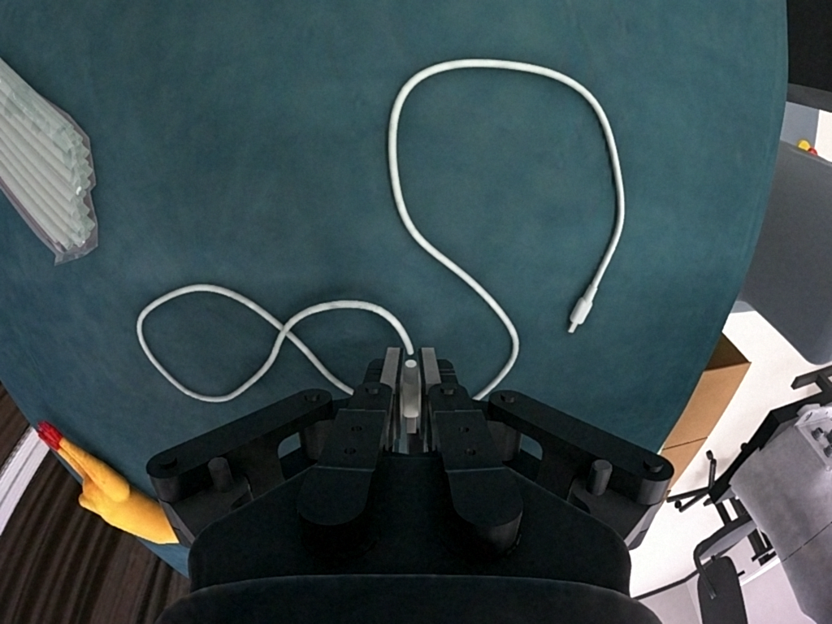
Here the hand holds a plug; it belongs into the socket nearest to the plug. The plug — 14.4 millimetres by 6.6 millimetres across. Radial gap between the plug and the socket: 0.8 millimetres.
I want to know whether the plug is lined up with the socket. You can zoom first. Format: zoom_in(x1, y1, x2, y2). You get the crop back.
zoom_in(350, 340, 500, 490)
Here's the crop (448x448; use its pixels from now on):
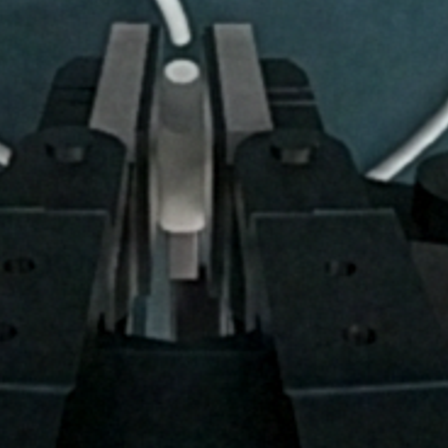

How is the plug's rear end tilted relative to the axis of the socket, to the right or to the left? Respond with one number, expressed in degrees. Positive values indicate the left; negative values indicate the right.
-1

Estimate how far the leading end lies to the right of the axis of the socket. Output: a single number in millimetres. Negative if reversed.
-2.5

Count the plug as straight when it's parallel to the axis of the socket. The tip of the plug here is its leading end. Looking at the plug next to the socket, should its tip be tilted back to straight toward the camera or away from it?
Its tip should be tilted back toward the camera.

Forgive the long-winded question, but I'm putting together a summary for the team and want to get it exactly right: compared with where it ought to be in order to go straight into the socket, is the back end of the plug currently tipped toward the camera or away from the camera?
Toward

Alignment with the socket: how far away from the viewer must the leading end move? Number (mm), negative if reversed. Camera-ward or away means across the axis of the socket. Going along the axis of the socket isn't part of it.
-0.1

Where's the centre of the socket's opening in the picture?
(198, 304)

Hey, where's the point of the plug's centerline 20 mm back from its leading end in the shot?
(181, 158)

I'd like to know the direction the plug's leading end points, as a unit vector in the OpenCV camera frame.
[-0.01, 0.80, 0.61]

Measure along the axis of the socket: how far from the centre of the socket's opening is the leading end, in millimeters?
14.3 mm
